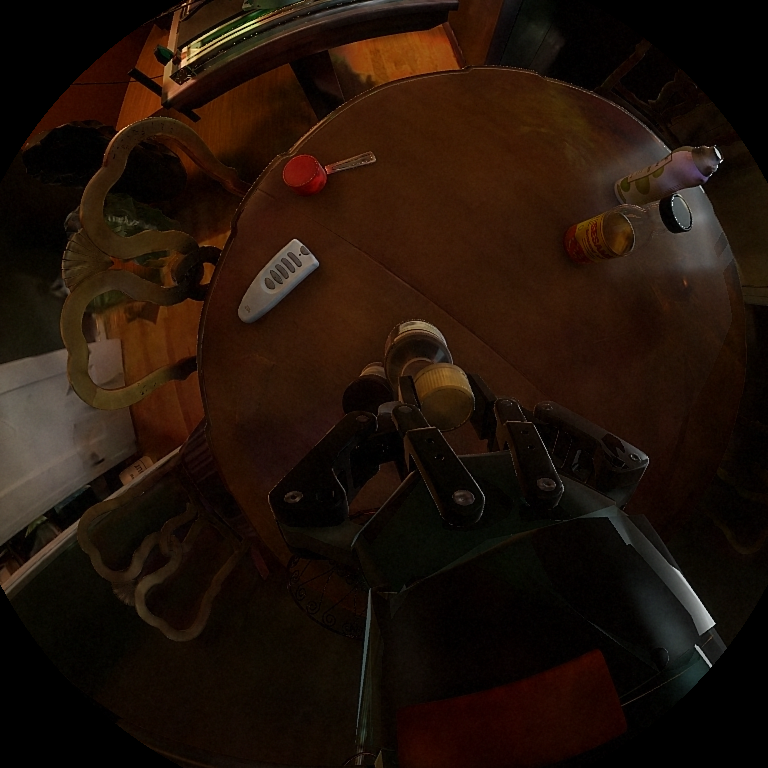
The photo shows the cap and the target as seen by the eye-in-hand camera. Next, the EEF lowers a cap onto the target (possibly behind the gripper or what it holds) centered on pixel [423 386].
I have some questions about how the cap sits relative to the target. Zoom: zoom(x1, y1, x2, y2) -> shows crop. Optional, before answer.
zoom(350, 310, 490, 450)
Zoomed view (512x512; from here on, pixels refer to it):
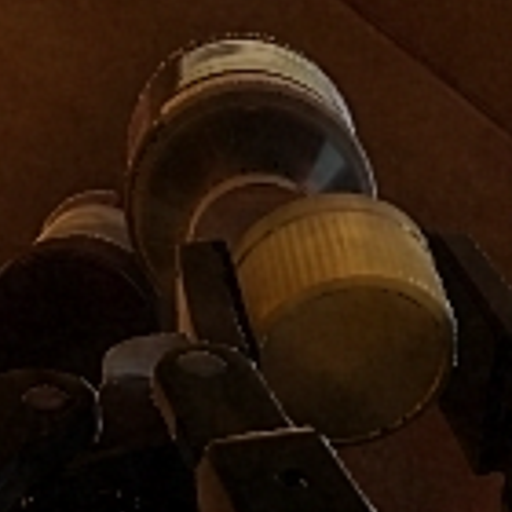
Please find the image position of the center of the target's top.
[270, 279]
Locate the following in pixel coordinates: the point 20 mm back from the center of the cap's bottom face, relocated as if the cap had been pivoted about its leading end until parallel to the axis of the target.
[342, 323]
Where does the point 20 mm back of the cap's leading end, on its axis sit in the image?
[349, 371]
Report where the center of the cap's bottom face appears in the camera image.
[327, 285]
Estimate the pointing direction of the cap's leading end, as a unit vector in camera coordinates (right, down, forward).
[-0.01, -0.58, 0.81]
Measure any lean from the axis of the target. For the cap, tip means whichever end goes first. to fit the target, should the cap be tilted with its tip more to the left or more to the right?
right
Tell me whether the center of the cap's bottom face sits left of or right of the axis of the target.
Right
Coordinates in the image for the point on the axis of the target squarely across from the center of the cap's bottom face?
[275, 300]
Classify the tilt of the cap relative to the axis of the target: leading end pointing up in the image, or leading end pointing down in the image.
Up
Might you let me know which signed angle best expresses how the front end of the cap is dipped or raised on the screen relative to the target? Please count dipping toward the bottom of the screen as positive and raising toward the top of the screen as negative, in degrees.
-22°
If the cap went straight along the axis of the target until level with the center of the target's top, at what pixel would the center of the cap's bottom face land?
[318, 265]
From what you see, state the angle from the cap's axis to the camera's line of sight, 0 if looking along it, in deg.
38°
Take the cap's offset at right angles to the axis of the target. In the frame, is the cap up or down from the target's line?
It's up from the line in the frame.
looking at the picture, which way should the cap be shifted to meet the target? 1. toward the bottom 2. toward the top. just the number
1
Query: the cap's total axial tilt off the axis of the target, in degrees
22°
